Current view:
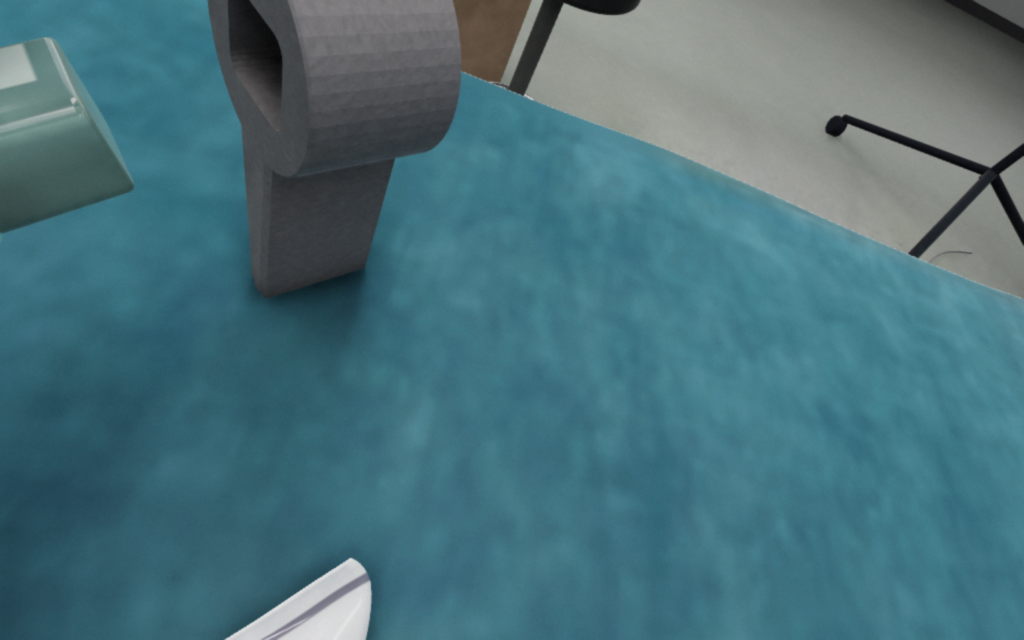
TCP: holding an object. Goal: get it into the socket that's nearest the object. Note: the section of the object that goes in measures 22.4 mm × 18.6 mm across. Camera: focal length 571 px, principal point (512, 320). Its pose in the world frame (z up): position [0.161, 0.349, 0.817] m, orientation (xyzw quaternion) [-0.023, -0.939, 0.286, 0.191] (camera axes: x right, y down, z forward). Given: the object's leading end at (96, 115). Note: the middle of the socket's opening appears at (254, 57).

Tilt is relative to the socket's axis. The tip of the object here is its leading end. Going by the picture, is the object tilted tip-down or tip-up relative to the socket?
tip-up

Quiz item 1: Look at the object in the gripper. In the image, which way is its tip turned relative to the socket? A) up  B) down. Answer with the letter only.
A

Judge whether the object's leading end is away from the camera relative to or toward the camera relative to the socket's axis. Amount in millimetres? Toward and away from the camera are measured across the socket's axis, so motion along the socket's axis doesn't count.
toward, 11.9 mm

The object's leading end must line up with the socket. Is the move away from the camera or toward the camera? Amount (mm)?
away, 11.9 mm

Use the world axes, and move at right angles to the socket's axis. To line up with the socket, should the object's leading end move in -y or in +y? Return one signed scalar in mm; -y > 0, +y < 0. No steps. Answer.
12.3

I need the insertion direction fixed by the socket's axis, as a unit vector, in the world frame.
[-0.89, -0.46, 0.00]

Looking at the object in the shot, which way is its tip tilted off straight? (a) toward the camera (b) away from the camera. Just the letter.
a

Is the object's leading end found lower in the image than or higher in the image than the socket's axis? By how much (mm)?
lower, 7.5 mm

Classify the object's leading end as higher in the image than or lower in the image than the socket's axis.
lower

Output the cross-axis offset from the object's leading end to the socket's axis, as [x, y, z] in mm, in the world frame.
[6.5, -12.3, -1.5]

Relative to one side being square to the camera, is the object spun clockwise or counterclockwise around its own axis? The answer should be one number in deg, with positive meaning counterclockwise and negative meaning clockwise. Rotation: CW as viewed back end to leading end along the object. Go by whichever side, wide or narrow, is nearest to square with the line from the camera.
-33

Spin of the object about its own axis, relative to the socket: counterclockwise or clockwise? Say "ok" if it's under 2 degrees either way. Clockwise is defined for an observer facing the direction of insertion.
counterclockwise
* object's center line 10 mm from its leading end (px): (28, 134)
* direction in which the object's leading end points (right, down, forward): [0.83, -0.43, 0.36]
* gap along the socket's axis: 32.0 mm
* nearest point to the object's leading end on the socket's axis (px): (70, 69)
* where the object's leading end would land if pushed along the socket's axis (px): (284, 95)
